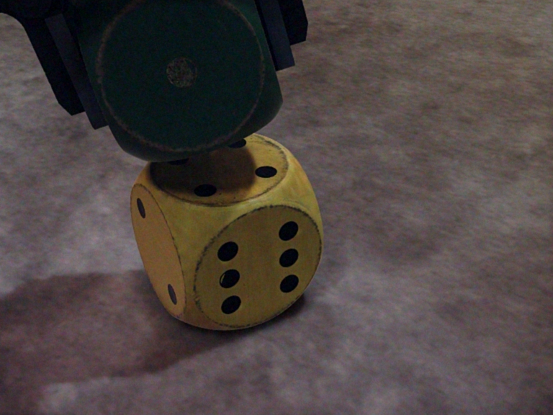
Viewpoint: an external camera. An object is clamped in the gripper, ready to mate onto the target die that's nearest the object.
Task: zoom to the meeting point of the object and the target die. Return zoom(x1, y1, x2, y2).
zoom(70, 0, 370, 300)
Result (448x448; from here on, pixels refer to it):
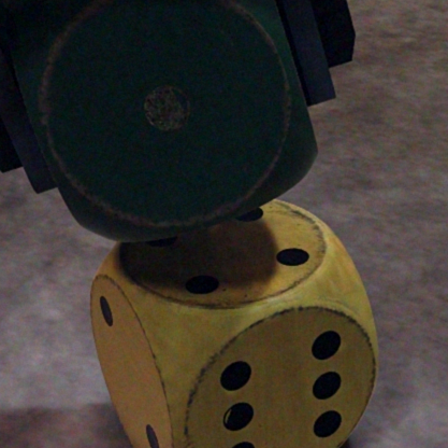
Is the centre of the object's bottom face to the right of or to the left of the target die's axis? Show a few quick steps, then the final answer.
Lower end at (205, 194), target die at (225, 247)
Gap along the axis ≈ 14.2 mm
Pushed straight on, it lands at (209, 253)
Its miss has a component of 17.0 px to the left
Scale that way ≈ 4.72 px/mm
Offset = 17.0 / 4.72 = 3.6 mm
Final answer: Left
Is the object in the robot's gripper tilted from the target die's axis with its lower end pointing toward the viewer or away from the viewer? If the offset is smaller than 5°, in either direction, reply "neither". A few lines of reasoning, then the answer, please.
If it were straight, the object would be seen about 61° from end-on
It's seen about 74° from end-on
Its tail end leans 74 - 61 = 13° away from the viewer, so its lower end points toward the viewer
Final answer: Toward
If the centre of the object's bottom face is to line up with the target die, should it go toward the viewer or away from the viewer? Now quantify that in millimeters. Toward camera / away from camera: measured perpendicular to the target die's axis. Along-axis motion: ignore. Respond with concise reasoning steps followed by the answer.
Lower end at (205, 194), target die at (225, 247)
Gap along the axis ≈ 14.2 mm
Pushed straight on, it lands at (209, 253)
Its miss has a component of 5.0 px toward the viewer
Scale that way ≈ 2.48 px/mm
Offset = 5.0 / 2.48 = 2.0 mm
Final answer: 2.0 mm away
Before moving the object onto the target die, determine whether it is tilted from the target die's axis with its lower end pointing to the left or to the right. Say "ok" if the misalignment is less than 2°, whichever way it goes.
Right
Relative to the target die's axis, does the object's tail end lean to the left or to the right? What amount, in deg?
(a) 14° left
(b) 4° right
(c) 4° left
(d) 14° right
a
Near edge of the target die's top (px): (230, 310)
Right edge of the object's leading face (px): (317, 159)
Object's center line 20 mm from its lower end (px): (174, 103)
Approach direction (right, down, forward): [0.02, 0.83, 0.56]
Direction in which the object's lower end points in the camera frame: [0.29, 0.88, 0.37]
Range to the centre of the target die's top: 29.3 cm
